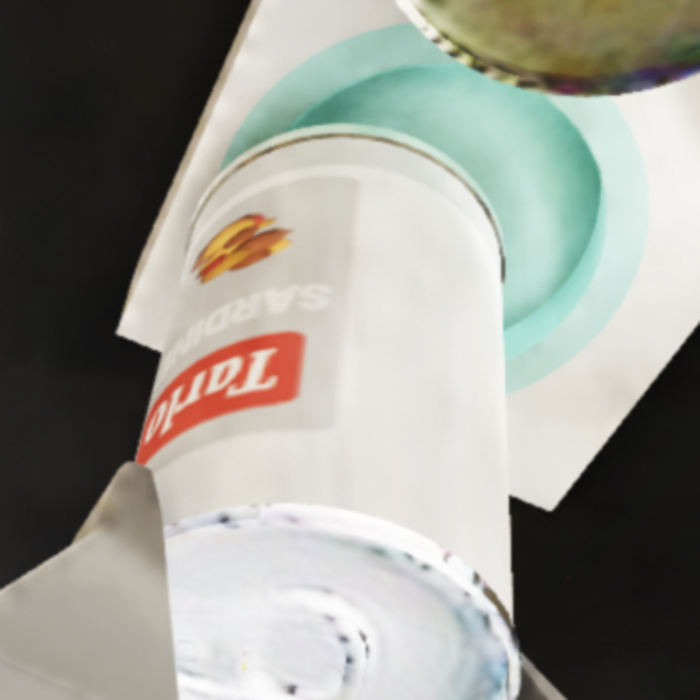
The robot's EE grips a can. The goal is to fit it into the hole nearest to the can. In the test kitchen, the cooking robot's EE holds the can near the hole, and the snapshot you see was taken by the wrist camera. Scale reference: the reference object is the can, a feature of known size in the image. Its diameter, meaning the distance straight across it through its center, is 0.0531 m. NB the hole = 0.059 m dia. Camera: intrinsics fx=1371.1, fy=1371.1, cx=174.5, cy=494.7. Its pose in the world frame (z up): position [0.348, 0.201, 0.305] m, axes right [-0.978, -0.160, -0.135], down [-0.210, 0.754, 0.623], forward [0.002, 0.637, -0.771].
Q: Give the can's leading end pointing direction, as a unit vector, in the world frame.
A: [0.00, -0.09, -1.00]
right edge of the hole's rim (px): [605, 235]
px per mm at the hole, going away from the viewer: 5.3
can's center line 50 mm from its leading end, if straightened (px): [328, 443]

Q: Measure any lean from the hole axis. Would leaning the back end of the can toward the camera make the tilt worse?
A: No

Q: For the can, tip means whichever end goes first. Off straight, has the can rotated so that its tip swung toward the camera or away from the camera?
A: Toward the camera
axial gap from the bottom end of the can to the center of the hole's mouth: 5 mm

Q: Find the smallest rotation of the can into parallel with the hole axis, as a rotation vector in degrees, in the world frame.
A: [5, 0, 0]
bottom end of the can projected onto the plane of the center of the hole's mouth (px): [343, 252]

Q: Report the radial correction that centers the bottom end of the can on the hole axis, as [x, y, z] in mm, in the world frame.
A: [-12.3, -6.4, 0.0]
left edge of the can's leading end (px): [186, 263]

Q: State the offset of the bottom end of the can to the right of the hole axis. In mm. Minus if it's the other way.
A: -13

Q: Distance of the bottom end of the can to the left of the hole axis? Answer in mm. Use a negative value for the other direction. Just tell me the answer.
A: 13
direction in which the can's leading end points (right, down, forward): [0.15, -0.69, 0.71]
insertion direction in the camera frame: [0.13, -0.62, 0.77]

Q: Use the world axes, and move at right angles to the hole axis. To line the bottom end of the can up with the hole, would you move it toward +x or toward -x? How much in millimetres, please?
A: -x, 12 mm

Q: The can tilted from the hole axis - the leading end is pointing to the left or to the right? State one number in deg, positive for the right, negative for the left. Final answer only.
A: 1

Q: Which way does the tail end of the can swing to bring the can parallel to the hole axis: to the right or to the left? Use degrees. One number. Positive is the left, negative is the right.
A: -1
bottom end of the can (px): [342, 267]
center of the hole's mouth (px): [424, 234]

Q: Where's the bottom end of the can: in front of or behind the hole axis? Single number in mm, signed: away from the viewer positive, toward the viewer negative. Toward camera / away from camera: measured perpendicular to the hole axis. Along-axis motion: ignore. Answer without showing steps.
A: 4

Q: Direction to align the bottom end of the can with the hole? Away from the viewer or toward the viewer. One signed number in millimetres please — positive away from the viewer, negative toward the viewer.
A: -4
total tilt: 5°
